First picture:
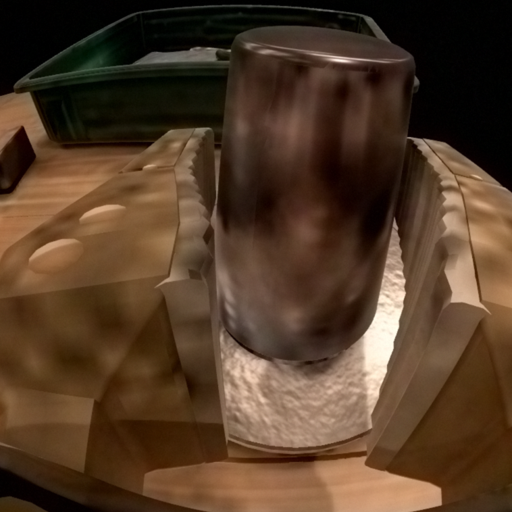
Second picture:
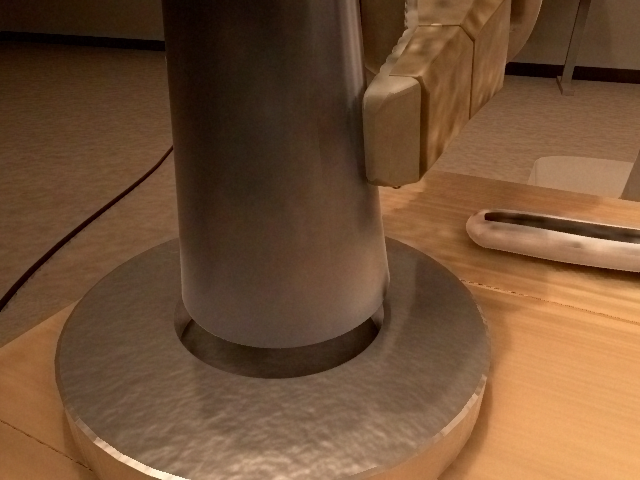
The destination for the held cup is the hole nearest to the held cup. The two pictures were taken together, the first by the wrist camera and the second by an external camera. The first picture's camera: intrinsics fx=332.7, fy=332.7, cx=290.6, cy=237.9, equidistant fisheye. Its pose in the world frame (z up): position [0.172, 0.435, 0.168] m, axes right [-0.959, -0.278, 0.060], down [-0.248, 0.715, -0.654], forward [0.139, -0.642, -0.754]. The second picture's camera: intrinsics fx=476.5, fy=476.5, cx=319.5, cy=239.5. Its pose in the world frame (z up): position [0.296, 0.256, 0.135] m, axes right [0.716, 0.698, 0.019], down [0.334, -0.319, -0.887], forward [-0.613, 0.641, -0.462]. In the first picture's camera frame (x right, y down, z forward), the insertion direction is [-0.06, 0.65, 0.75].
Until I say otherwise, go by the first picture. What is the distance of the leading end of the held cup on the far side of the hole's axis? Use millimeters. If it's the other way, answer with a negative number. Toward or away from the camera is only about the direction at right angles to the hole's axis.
-4.3
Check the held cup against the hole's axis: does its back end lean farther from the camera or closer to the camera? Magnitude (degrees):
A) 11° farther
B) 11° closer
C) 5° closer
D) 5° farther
D
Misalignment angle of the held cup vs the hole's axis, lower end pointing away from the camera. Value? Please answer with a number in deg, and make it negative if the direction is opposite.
-5
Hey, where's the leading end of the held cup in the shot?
[295, 286]
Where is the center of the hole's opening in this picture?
[294, 290]
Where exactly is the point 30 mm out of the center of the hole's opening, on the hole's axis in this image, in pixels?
[299, 251]
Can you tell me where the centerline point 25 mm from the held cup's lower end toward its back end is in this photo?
[300, 246]
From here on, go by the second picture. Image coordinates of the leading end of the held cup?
[286, 275]
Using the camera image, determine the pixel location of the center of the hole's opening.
[280, 304]
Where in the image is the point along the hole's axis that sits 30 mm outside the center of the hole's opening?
[278, 232]
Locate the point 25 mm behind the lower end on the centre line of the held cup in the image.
[281, 216]
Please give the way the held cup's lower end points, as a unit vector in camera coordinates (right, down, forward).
[0.03, 0.85, 0.53]
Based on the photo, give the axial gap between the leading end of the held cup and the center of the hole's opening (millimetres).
10.3
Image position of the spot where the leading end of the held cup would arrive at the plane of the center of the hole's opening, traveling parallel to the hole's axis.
[286, 299]
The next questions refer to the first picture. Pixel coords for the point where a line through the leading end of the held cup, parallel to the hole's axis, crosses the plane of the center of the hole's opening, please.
[294, 297]
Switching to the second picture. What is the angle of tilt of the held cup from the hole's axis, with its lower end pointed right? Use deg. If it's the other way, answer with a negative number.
3
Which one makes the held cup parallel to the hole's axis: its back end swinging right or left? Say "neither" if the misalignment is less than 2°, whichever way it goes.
right
